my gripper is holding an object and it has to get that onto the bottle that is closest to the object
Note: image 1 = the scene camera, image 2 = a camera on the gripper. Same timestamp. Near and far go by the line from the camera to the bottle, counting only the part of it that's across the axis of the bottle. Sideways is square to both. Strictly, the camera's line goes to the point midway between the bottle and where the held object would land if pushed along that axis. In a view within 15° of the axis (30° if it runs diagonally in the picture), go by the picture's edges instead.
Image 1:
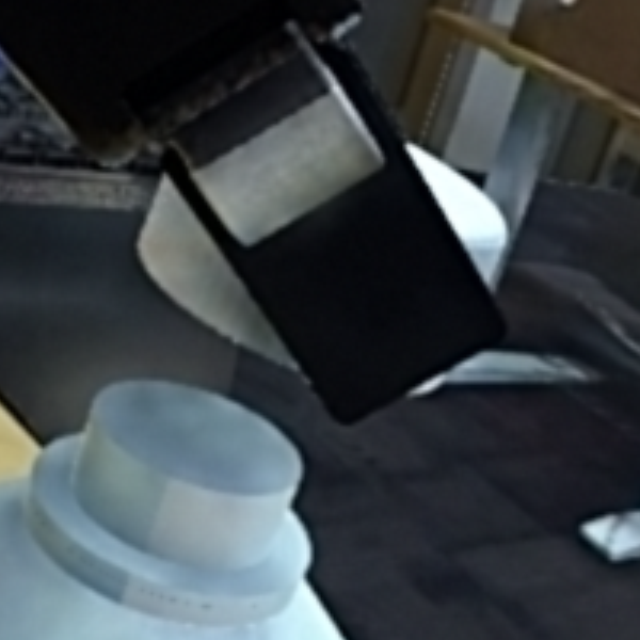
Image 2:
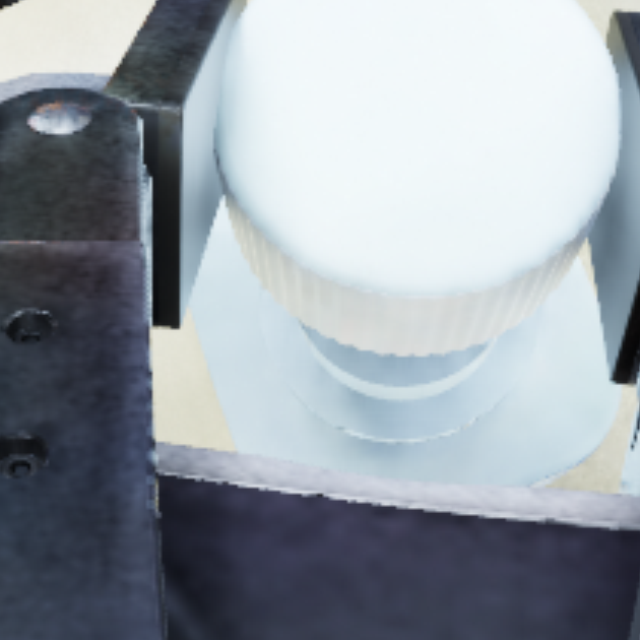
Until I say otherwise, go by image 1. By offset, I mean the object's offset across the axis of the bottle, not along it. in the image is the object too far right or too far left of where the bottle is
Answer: too far right
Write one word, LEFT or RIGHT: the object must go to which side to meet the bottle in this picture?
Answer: LEFT
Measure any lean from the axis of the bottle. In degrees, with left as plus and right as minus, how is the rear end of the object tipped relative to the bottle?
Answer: -4°
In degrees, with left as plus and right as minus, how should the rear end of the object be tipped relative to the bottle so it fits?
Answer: +4°
